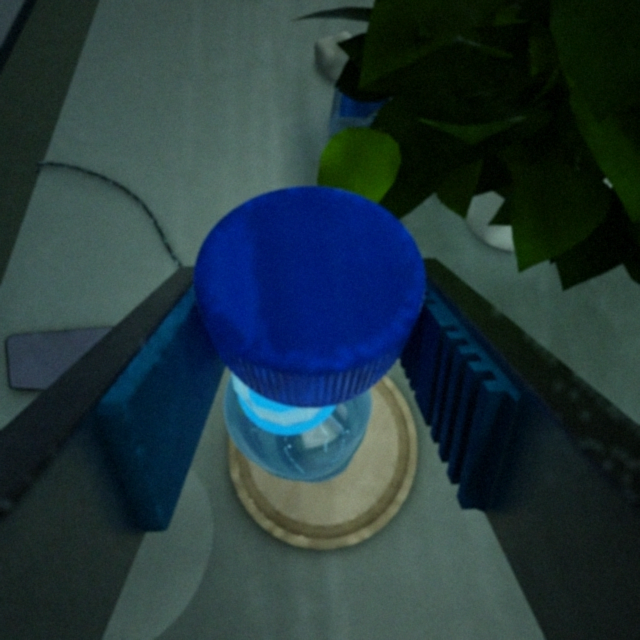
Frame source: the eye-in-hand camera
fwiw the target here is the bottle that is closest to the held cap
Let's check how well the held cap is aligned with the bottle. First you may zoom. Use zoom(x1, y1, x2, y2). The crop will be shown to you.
zoom(200, 160, 550, 510)
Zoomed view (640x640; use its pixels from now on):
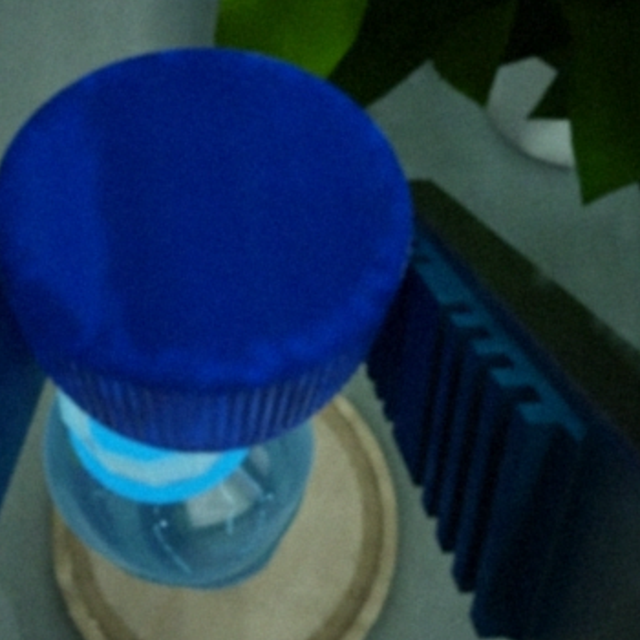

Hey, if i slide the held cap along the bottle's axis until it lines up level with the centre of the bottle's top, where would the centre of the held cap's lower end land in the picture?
[218, 395]

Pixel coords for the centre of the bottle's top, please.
[150, 371]

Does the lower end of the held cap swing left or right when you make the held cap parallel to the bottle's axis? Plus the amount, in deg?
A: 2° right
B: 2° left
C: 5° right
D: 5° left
C

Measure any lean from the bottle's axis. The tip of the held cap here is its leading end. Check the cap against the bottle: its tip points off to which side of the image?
Left

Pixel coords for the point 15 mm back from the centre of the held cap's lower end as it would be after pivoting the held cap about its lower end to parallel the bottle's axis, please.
[191, 228]

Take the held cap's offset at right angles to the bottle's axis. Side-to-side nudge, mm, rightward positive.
-10.7 mm

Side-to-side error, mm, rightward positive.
10.7 mm

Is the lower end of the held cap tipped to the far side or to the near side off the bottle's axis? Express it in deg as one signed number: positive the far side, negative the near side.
-3

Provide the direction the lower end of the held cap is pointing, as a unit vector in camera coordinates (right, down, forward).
[-0.02, 0.50, 0.87]

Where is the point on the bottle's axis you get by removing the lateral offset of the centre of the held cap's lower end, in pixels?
[101, 260]

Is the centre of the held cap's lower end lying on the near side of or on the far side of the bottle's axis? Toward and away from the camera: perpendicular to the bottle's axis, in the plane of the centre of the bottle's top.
Near side

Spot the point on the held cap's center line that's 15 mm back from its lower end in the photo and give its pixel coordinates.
[201, 218]
